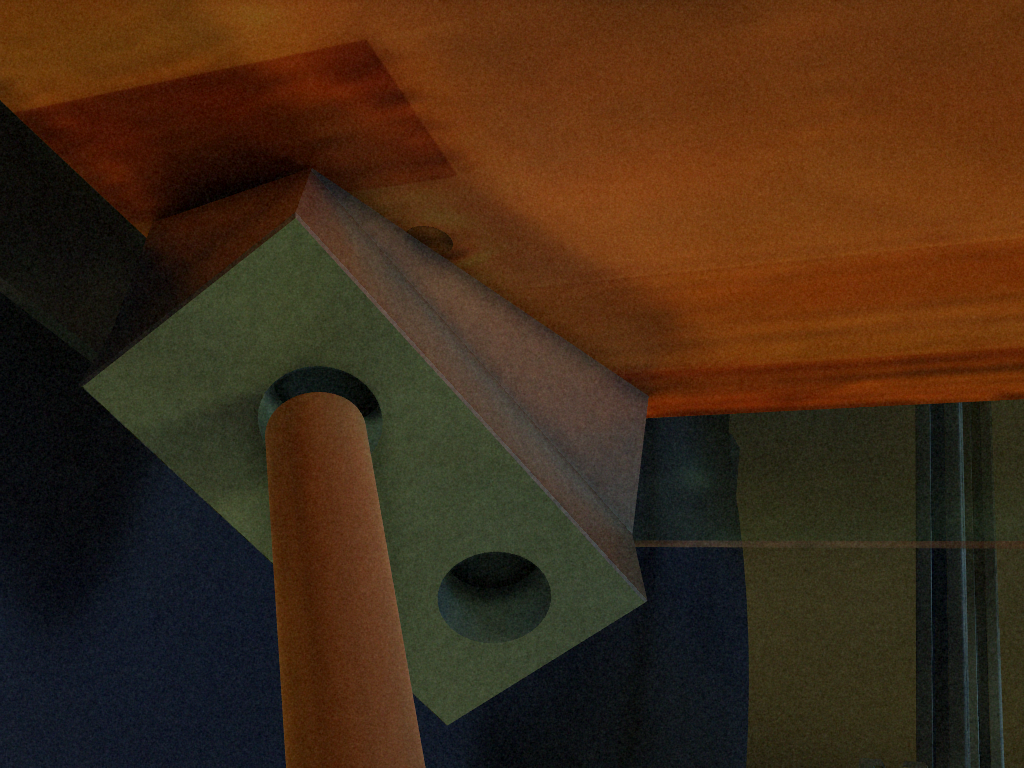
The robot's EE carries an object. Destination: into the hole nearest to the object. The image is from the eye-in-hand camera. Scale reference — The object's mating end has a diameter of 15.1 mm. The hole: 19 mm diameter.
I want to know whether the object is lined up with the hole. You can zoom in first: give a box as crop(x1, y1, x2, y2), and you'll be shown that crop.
crop(40, 270, 520, 750)
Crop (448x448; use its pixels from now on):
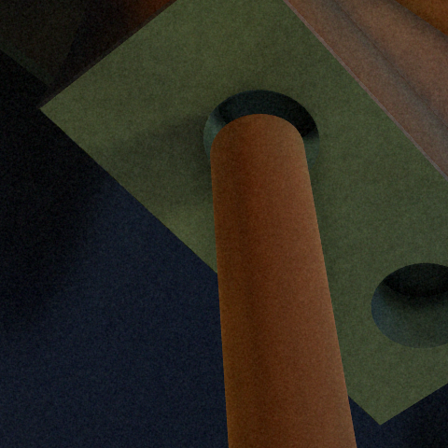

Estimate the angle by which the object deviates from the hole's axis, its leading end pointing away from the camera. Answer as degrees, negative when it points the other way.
-6

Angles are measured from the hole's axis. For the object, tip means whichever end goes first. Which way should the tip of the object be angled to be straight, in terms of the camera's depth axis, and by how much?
Away from the camera, 6°

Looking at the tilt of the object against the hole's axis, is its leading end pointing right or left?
Left

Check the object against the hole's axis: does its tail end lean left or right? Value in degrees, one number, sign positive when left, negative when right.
-12

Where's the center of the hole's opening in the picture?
(261, 141)

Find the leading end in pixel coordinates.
(257, 150)

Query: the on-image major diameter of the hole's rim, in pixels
117 px

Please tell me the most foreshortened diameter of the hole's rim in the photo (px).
100 px

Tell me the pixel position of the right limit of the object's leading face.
(303, 154)

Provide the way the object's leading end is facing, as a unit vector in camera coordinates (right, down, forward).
[-0.21, -0.57, 0.79]

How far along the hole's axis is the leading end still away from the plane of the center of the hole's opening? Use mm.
3.6 mm

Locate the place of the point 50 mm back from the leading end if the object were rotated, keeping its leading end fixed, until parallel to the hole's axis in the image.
(213, 353)

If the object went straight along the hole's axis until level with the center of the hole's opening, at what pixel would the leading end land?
(259, 139)
